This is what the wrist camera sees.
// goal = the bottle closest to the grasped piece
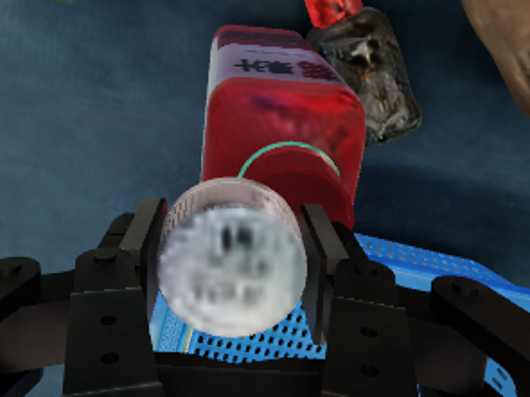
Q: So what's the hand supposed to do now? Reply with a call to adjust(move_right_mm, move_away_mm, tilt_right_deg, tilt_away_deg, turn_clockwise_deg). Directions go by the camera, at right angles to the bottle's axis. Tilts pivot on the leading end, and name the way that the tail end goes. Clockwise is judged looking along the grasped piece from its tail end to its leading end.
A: adjust(19.9, -0.3, 0, 4, 0)
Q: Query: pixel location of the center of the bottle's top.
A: (296, 221)
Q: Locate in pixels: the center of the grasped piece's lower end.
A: (230, 242)
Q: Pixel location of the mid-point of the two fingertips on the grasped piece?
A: (230, 239)
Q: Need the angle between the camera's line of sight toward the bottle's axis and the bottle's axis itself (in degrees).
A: 32°
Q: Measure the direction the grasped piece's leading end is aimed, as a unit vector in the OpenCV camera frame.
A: [0.02, -0.26, 0.97]
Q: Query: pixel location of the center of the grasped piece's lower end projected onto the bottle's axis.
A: (299, 231)
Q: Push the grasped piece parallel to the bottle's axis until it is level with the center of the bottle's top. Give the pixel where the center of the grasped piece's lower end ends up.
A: (229, 231)
